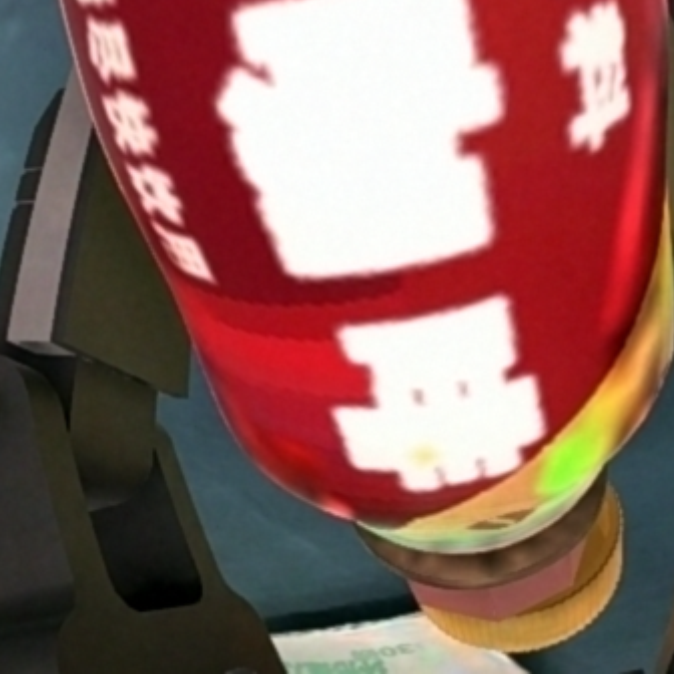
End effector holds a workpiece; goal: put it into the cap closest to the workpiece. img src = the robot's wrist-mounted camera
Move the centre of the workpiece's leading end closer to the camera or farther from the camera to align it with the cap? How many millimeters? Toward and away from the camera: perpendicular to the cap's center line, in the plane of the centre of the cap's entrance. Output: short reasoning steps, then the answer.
Leading end at [491, 540], cap at [507, 523]
Gap along the axis ≈ 1.3 mm
Pushed straight in, it lands at [492, 544]
Its miss has a component of 16.8 px closer to the camera
Scale that way ≈ 4.79 px/mm
Offset = 16.8 / 4.79 = 3.5 mm
Answer: Farther, 3.5 mm
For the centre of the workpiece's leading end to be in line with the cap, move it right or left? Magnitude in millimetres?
Right, 3.1 mm
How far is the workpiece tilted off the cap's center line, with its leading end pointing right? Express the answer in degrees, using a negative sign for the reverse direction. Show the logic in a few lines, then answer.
Leading end at [491, 540]
50 mm back along its center line: [436, 307]
If it were straight, that would be at [433, 310]
The difference has a component of 3.5 px right
At about 8.89 px/mm, that's 3.5 / 8.89 = 0.4 mm
Its rear end leans asin(0.4 / 50) = 0° that way
Answer: 0
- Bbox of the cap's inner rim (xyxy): [407, 451, 609, 607]
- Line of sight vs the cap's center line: 34 degrees
